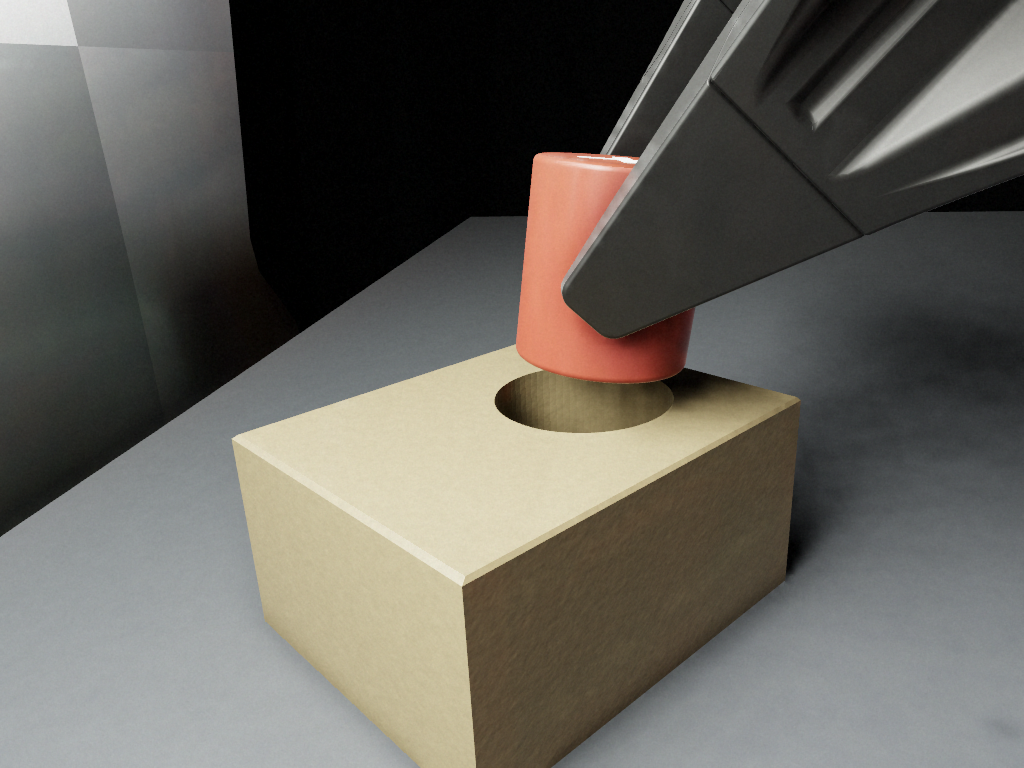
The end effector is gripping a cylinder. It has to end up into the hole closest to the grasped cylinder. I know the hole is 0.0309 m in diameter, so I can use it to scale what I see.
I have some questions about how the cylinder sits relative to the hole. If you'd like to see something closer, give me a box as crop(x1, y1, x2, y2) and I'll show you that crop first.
crop(340, 20, 790, 470)
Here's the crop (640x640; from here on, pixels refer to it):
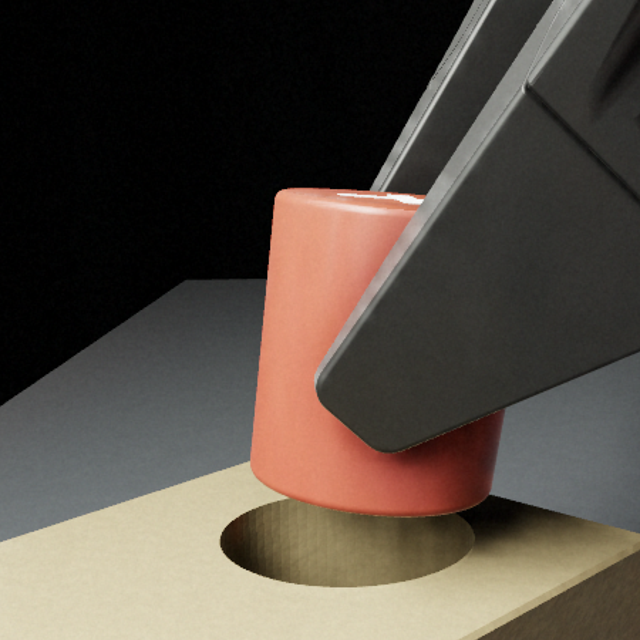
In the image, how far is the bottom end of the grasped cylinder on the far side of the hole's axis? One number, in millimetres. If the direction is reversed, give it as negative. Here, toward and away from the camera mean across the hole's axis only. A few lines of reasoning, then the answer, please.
Lower end at [369, 480], hole at [346, 534]
Gap along the axis ≈ 7.3 mm
Pushed straight in, it lands at [369, 537]
Its miss has a component of 2.8 px closer to the camera
Scale that way ≈ 3.05 px/mm
Offset = 2.8 / 3.05 = 0.9 mm
Answer: -0.9
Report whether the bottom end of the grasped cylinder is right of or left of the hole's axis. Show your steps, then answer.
Lower end at [369, 480], hole at [346, 534]
Gap along the axis ≈ 7.3 mm
Pushed straight in, it lands at [369, 537]
Its miss has a component of 23.8 px right
Scale that way ≈ 8.31 px/mm
Offset = 23.8 / 8.31 = 2.9 mm
Answer: Right
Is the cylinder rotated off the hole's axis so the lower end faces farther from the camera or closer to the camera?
Closer
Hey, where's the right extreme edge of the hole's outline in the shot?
[476, 533]
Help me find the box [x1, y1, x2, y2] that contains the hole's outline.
[219, 492, 474, 587]
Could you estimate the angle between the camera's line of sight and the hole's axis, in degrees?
68 deg
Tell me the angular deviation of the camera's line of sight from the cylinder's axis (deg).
74 deg
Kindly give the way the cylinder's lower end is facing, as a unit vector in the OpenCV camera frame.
[-0.07, 0.94, 0.32]
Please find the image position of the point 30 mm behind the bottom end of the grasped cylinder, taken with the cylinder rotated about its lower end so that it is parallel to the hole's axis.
[367, 219]
